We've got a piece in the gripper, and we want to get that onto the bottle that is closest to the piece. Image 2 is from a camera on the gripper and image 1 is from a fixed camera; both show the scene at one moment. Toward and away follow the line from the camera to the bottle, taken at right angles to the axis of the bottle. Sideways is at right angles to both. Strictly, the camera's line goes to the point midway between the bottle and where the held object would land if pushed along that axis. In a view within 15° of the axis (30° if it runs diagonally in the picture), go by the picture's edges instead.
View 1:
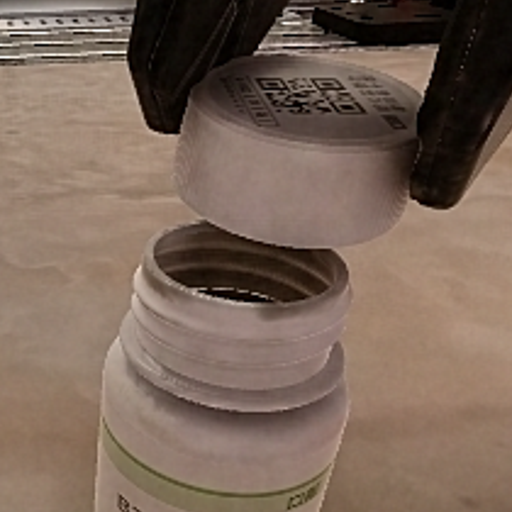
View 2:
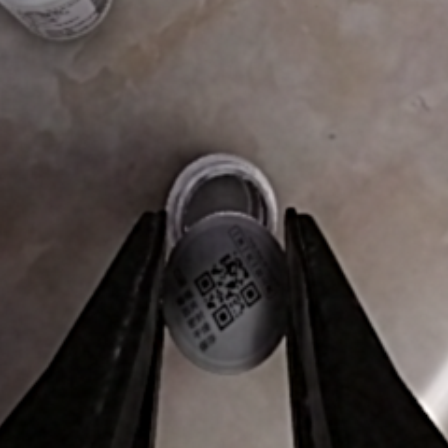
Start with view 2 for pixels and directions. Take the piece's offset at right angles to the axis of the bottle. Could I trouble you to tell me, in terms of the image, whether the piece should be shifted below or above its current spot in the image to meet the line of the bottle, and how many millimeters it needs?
Above, 11 mm
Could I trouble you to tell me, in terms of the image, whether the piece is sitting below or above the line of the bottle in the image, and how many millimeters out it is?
Below, 11 mm
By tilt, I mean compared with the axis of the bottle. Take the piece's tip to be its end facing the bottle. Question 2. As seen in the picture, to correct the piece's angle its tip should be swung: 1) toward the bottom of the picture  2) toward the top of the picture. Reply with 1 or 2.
2
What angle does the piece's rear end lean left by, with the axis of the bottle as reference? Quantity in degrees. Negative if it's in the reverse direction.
+5.6
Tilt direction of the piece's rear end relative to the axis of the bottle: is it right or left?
left
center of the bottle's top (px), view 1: [242, 257]
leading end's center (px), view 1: [282, 187]
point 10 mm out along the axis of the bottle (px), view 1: [257, 171]
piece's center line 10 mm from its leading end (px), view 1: [305, 106]
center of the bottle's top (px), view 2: [227, 220]
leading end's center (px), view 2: [228, 282]
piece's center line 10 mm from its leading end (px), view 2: [227, 287]
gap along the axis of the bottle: 5 mm
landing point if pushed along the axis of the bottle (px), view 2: [226, 278]
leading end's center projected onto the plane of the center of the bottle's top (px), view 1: [275, 223]
